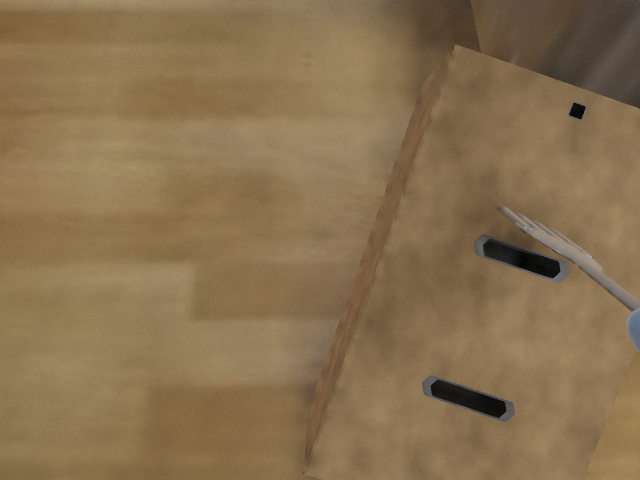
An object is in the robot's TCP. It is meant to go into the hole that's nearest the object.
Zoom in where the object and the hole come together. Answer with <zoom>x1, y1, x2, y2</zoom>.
<zoom>360, 90, 640, 370</zoom>
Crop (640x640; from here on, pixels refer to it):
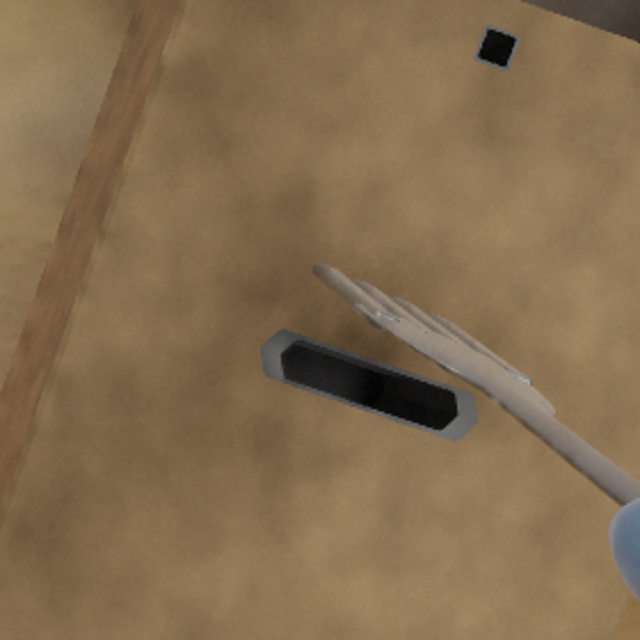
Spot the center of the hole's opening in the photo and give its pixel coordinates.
(369, 385)
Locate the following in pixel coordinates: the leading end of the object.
(380, 296)
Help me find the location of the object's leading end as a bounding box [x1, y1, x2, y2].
[309, 259, 451, 333]
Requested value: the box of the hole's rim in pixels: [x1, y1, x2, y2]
[280, 342, 457, 428]
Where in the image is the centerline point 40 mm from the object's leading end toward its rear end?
(557, 439)
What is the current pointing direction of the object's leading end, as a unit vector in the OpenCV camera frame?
[0.06, -0.32, 0.95]
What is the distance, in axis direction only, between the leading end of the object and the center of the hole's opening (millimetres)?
2.9 mm
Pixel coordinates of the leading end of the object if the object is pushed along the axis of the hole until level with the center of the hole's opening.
(370, 295)
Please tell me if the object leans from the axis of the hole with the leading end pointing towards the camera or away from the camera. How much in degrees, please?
0°
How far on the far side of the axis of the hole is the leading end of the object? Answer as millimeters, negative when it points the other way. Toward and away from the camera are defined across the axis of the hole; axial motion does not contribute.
-2.2
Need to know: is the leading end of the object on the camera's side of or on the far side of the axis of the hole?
Camera's side
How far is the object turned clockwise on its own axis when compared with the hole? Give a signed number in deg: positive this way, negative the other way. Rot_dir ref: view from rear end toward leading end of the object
5
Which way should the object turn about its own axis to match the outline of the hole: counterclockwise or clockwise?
Counterclockwise
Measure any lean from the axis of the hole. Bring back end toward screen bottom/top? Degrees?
Toward screen top, 14°
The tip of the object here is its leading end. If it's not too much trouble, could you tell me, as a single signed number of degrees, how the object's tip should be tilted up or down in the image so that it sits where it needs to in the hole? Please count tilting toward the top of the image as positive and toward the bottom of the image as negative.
-14°
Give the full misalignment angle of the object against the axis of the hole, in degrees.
14°
